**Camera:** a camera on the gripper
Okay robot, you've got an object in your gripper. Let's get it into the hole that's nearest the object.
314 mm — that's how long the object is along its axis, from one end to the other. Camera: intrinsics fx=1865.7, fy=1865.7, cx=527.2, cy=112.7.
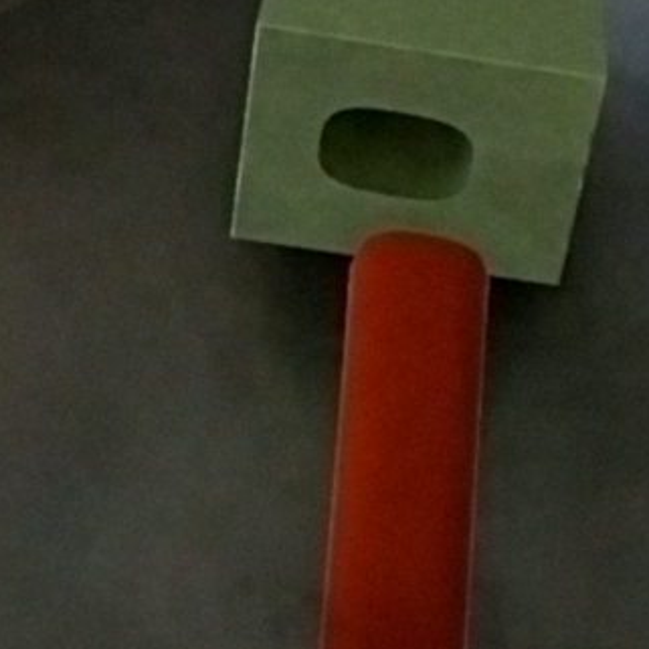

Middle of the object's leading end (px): (421, 243)
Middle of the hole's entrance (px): (395, 154)
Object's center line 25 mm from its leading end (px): (409, 403)
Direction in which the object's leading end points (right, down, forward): [0.01, -0.66, 0.76]
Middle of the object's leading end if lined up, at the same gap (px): (382, 276)

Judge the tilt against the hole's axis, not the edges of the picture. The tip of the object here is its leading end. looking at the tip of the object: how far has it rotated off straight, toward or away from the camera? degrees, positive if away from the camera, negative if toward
-11°

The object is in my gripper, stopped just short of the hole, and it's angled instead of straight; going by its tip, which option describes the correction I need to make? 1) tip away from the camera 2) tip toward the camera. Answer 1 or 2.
1

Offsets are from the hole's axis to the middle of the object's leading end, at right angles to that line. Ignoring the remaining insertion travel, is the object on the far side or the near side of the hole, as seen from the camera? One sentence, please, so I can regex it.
It is on the near side.

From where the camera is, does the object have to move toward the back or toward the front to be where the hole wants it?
back
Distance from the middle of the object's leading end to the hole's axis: 6.9 mm
